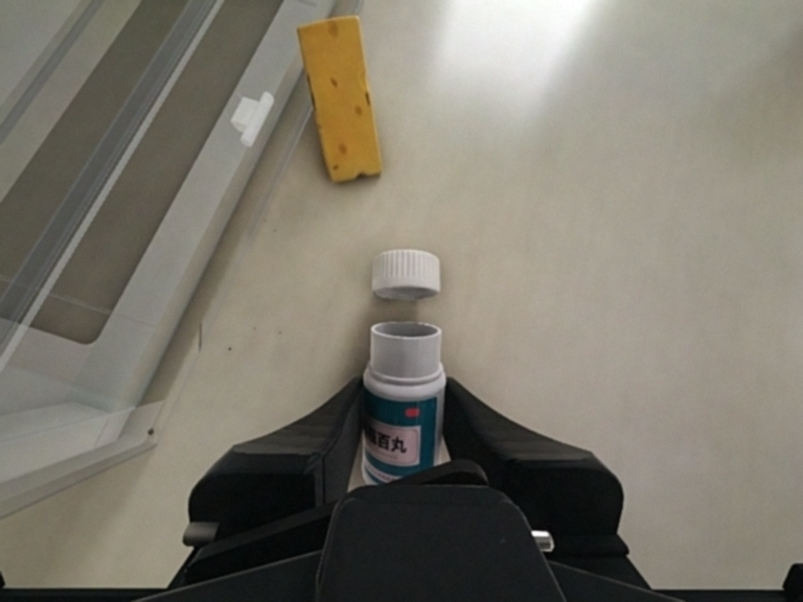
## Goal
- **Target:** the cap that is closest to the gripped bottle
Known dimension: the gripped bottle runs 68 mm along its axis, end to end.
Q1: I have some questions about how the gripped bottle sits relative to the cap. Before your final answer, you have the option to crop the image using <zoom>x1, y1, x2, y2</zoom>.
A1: <zoom>130, 80, 620, 570</zoom>
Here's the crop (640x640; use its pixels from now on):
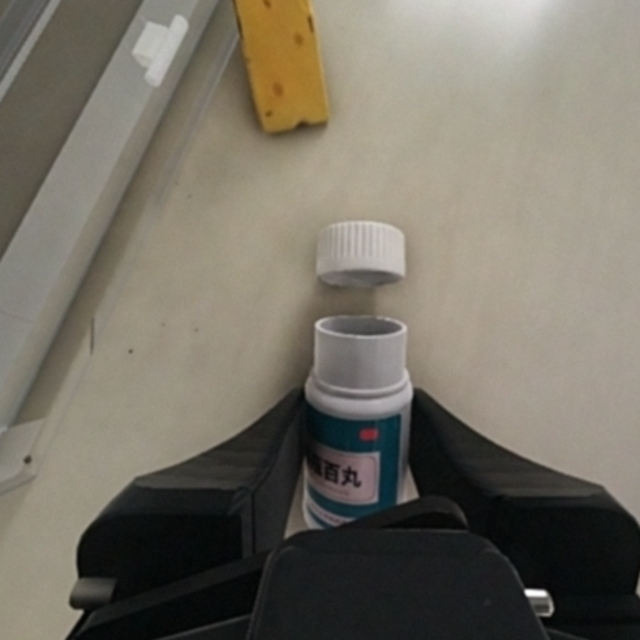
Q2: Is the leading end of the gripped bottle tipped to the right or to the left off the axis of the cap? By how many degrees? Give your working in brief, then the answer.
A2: Leading end at (360, 325)
50 mm back along its center line: (356, 463)
If it were straight, that would be at (358, 487)
The difference has a component of 3.0 px to the left
At about 3.01 px/mm, that's 3.0 / 3.01 = 1.0 mm
Its rear end leans asin(1.0 / 50) = 1° that way, so its leading end points to the right
Answer: right, 1 degree
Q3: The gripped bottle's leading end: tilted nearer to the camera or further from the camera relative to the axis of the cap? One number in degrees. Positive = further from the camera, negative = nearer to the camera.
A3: -16
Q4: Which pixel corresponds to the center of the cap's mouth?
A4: (360, 278)
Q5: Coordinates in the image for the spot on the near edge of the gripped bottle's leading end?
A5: (360, 337)
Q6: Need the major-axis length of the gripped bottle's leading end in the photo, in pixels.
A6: 91 px
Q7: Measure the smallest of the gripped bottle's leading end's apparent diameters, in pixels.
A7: 21 px
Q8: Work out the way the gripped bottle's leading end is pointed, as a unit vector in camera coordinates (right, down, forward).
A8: [0.03, -0.99, -0.12]
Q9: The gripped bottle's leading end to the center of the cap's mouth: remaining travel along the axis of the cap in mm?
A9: 19.6 mm
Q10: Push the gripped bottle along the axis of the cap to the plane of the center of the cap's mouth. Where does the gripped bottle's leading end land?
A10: (361, 268)
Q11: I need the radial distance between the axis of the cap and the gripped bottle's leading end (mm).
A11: 18.6 mm
